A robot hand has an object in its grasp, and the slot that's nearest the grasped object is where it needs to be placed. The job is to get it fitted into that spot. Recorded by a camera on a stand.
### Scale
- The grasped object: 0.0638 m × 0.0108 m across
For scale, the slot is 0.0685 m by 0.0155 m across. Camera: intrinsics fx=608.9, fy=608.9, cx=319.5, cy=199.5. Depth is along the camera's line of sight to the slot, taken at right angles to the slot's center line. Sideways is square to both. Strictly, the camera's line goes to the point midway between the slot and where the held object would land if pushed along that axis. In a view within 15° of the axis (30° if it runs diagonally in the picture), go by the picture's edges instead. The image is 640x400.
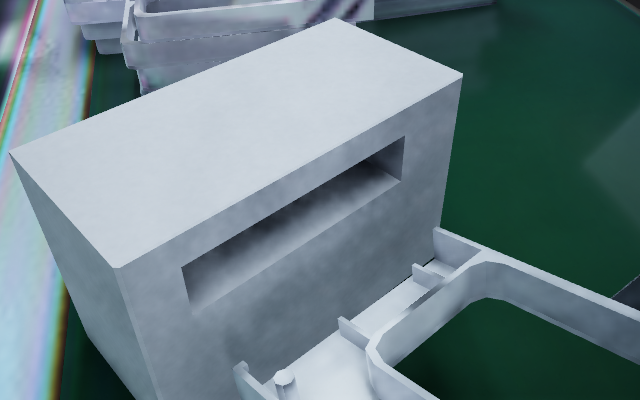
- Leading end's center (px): [349, 307]
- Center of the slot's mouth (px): [307, 217]
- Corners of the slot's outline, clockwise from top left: [181, 267], [405, 135], [400, 181], [192, 315]
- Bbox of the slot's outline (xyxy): [181, 135, 405, 315]
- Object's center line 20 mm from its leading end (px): [414, 347]
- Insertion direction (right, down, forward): [-0.67, -0.47, 0.57]
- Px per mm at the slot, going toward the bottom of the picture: 4.2
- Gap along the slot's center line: 19.2 mm
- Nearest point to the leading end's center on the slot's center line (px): [364, 260]
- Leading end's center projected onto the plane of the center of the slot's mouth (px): [295, 263]
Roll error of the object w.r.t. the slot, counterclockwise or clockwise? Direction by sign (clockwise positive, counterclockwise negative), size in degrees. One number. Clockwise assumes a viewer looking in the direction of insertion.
1
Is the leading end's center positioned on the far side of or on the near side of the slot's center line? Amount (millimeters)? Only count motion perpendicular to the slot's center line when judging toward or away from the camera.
7.9 mm to the far side
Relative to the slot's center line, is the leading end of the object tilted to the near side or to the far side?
Far side
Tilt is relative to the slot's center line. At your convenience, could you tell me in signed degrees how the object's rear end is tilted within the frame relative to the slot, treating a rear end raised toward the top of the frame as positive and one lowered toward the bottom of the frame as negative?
+7°
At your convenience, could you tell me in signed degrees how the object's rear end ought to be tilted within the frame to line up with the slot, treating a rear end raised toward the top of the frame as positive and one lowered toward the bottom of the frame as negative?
-7°
